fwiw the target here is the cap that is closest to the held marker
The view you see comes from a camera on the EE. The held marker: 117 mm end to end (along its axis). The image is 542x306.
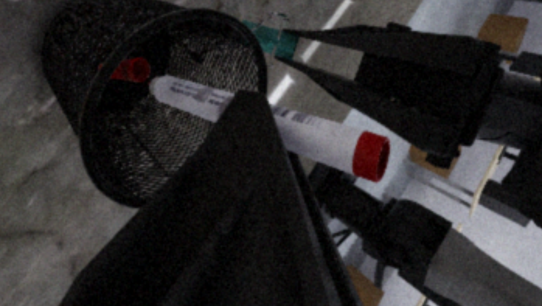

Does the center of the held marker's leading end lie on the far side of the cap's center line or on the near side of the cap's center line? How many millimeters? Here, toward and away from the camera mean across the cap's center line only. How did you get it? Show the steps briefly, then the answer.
Leading end at (148, 83), cap at (141, 69)
Gap along the axis ≈ 10.5 mm
Pushed straight in, it lands at (135, 83)
Its miss has a component of 6.4 px to the near side
Scale that way ≈ 1.34 px/mm
Offset = 6.4 / 1.34 = 4.8 mm
Answer: Near side, 4.8 mm
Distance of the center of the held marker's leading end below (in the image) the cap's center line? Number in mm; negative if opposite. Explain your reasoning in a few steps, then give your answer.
Leading end at (148, 83), cap at (141, 69)
Gap along the axis ≈ 10.5 mm
Pushed straight in, it lands at (135, 83)
Its miss has a component of 13.3 px toward the bottom of the picture
Scale that way ≈ 1.76 px/mm
Offset = 13.3 / 1.76 = 7.6 mm
Answer: 7.6
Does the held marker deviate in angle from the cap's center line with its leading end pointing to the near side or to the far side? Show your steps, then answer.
If it were straight, the held marker would be seen about 45° from end-on
It's seen about 35° from end-on
Its back end leans 45 - 35 = 10° to the near side, so its leading end points to the far side
Answer: Far side
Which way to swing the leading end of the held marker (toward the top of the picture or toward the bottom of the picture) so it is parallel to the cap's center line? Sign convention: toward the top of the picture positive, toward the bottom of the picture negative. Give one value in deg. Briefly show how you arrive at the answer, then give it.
Leading end at (148, 83)
50 mm back along its center line: (213, 104)
If it were straight, that would be at (228, 84)
The difference has a component of 19.4 px toward the bottom of the picture
At about 2.27 px/mm, that's 19.4 / 2.27 = 8.5 mm
Its back end leans asin(8.5 / 50) = 10° that way, so its leading end points toward the top of the picture
Answer: -10
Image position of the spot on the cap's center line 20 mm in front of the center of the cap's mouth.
(167, 69)
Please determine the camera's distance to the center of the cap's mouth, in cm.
17.9 cm
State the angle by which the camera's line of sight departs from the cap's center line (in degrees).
43 degrees
